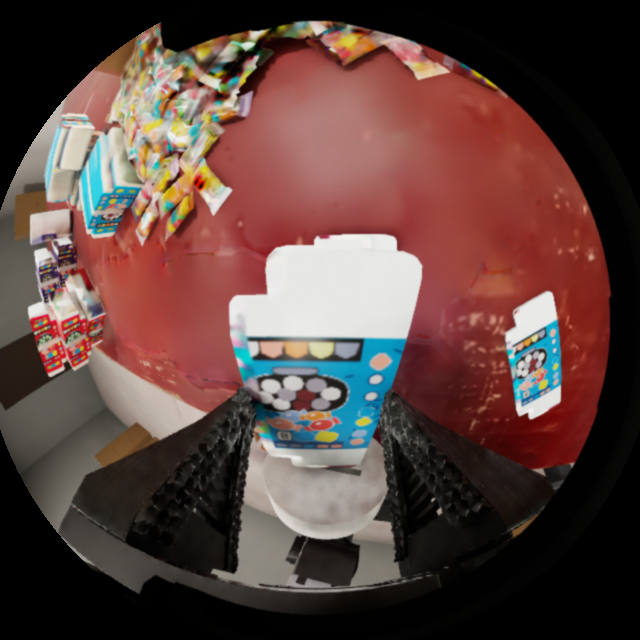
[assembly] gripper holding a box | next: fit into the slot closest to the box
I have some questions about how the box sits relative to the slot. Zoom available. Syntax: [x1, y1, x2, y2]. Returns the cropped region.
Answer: [150, 130, 540, 520]
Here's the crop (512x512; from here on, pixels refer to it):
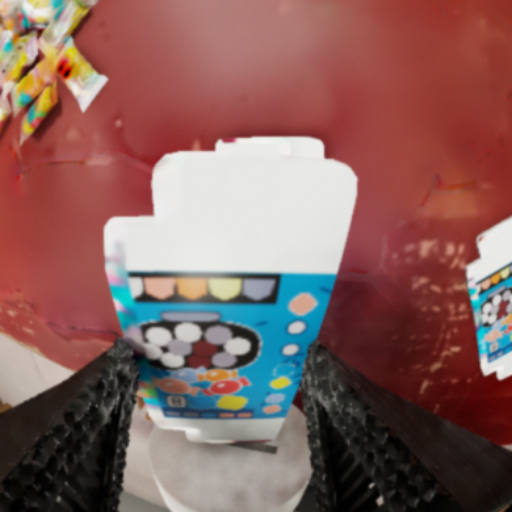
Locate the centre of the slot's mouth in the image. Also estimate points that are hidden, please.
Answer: (232, 441)
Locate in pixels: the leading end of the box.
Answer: (231, 440)
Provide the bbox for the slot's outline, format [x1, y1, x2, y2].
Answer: [189, 428, 277, 454]
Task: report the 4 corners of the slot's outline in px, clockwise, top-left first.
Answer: (192, 428), (277, 446), (275, 454), (189, 434)
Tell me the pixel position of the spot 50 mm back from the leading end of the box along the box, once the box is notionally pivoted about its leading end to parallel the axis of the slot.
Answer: (231, 371)
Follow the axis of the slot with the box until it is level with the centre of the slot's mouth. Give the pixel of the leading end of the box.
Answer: (231, 443)
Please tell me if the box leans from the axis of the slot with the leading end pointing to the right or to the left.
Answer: Left
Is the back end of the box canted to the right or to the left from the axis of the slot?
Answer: Right
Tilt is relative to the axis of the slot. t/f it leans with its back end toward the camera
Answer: true
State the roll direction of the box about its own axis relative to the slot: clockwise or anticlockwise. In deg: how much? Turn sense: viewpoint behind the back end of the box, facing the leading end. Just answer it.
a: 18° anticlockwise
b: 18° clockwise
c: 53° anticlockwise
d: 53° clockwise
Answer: a
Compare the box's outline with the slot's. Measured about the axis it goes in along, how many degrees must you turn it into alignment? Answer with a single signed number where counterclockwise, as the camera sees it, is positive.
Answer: -18 degrees
